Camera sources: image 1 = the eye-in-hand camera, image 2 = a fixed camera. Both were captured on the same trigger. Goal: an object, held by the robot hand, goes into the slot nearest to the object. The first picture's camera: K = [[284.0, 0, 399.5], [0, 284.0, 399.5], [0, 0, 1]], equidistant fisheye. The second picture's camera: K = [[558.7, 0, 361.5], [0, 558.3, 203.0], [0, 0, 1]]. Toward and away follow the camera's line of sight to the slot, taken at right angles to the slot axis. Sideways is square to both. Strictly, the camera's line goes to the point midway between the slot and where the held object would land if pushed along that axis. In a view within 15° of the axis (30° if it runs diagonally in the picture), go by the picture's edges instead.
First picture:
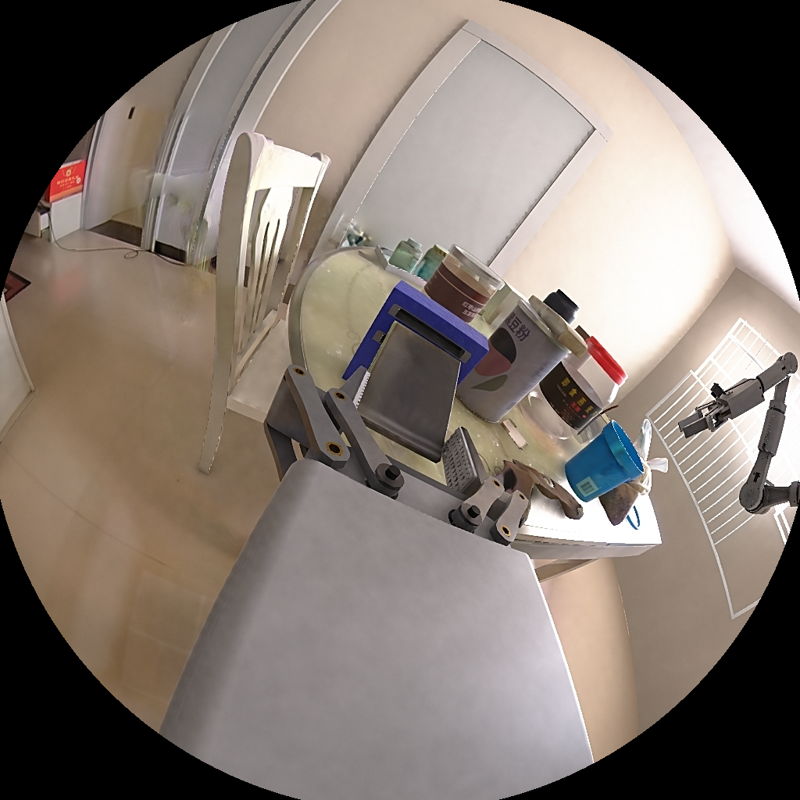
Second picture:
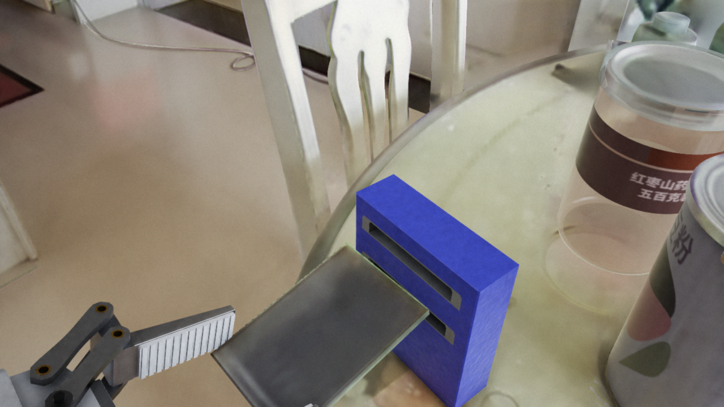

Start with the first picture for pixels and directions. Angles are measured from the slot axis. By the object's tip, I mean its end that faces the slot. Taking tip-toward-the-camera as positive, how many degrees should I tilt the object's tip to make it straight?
-13 degrees
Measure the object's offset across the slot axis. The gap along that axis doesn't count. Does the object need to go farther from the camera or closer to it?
Closer to the camera, by 2.4 mm.
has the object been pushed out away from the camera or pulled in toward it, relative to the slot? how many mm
pushed out away from the camera, 2.4 mm
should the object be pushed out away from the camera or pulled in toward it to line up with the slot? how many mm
pulled in toward the camera, 2.4 mm
